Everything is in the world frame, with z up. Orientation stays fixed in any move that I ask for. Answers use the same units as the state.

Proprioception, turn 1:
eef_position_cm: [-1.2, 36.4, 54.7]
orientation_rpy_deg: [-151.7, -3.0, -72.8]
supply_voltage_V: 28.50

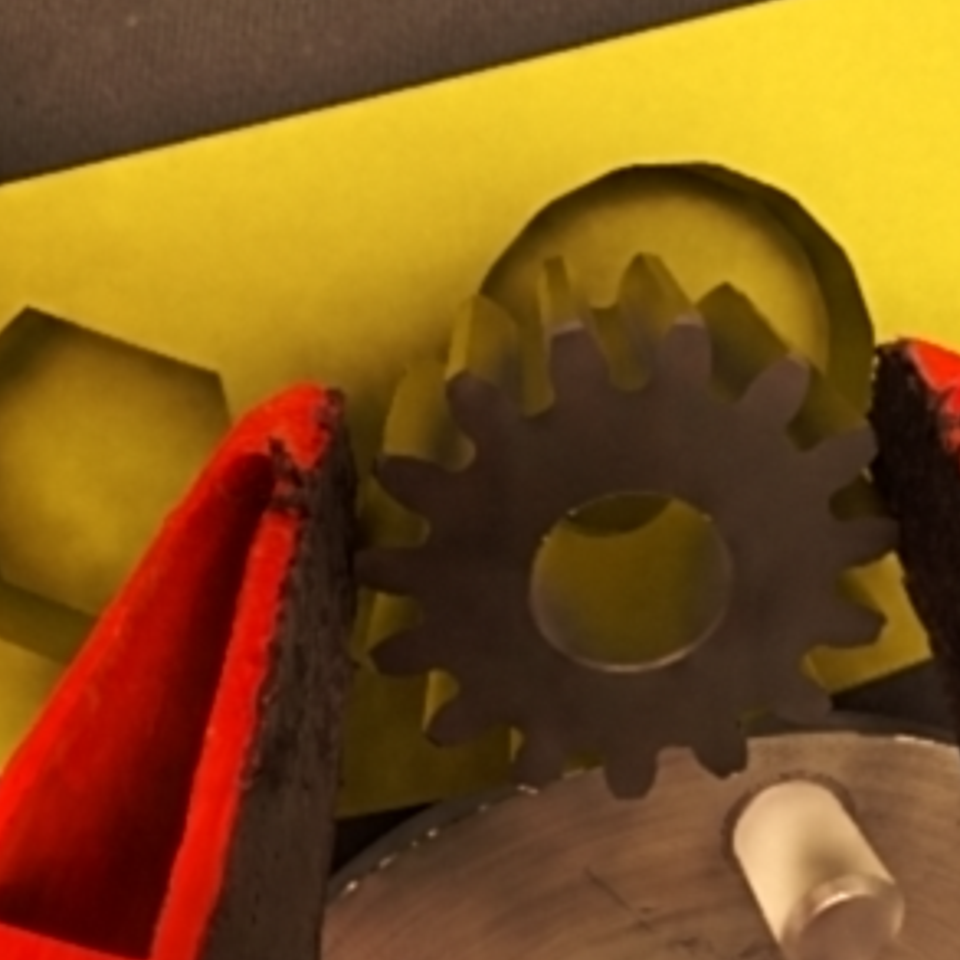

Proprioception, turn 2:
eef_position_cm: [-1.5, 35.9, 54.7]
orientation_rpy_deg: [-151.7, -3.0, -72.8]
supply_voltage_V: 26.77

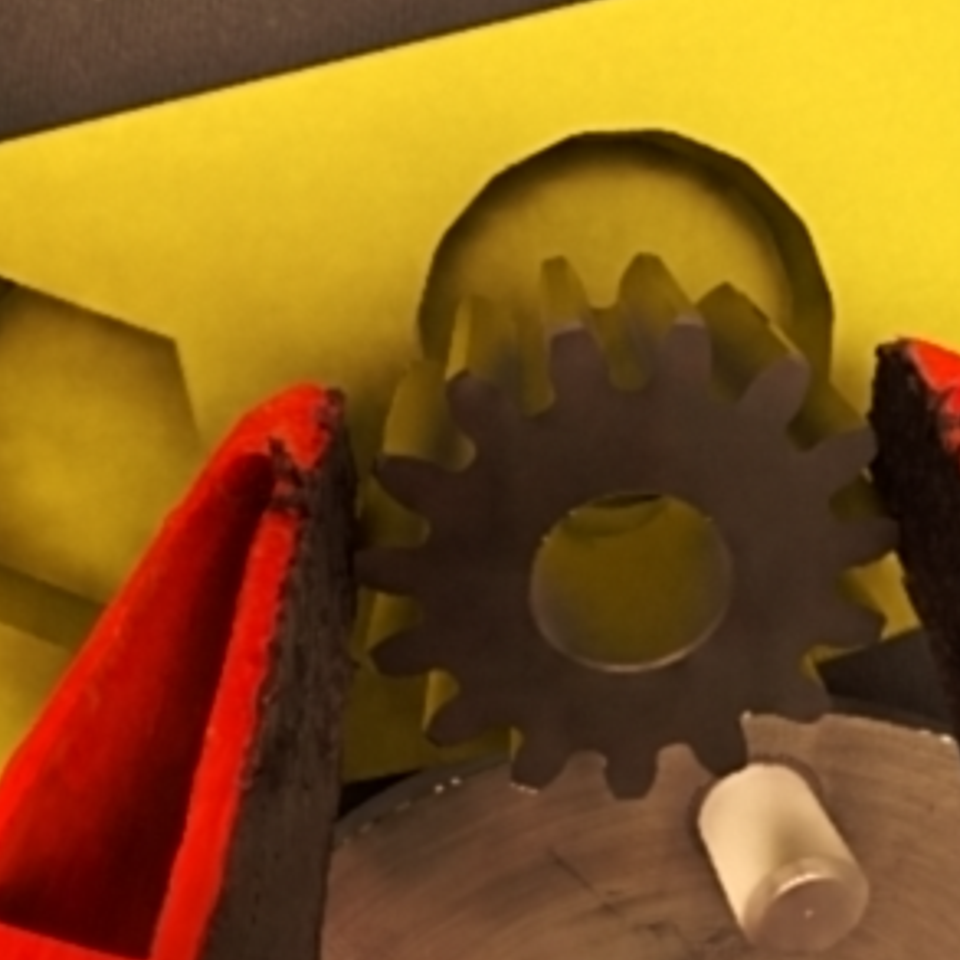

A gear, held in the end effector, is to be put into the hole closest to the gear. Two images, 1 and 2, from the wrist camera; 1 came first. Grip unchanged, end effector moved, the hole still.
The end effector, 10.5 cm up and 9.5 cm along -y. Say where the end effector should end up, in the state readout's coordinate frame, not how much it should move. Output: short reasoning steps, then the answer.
Now at [-1.5, 35.9, 54.7]
Move by [0.0, -9.5, 10.5]
x: -1.5 + 0.0 = -1.5
y: 35.9 - 9.5 = 26.4
z: 54.7 + 10.5 = 65.2
So: [-1.5, 26.4, 65.2]
